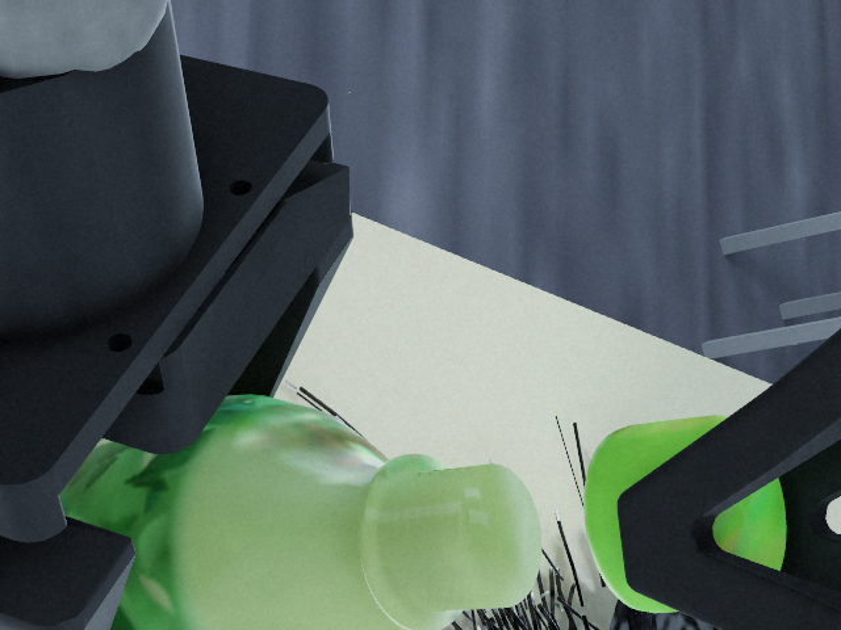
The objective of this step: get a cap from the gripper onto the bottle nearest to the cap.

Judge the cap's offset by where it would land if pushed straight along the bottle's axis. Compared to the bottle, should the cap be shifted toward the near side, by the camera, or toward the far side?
Toward the near side, 4 mm.
